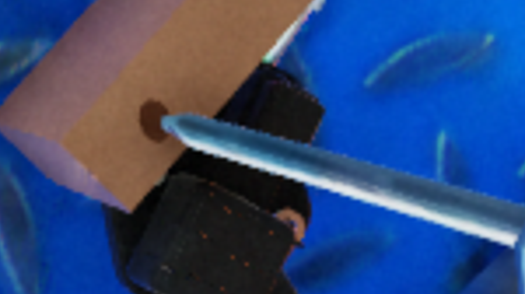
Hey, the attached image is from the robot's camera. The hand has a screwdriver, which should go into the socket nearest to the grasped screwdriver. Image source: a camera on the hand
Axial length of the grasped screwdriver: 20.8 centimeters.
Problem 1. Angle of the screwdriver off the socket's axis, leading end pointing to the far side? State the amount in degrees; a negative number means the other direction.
-7
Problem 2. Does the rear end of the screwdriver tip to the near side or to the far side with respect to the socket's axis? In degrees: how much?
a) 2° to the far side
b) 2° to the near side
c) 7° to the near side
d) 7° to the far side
d
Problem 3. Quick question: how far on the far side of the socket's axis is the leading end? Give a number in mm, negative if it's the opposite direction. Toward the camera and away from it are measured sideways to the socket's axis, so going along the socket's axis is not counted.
0
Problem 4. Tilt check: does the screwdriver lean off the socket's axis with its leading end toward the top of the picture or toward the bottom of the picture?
Up
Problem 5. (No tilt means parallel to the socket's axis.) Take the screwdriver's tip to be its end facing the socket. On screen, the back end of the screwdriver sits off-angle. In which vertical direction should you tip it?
Up
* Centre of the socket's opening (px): (155, 120)
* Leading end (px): (166, 122)
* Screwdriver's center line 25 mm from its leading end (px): (246, 150)
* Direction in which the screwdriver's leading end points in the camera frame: [-0.45, -0.15, 0.88]
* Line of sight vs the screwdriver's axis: 30°
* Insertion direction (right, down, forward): [-0.36, -0.08, 0.93]
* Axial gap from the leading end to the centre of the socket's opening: 5 mm
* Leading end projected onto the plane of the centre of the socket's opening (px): (154, 119)
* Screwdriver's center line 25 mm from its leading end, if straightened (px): (231, 138)
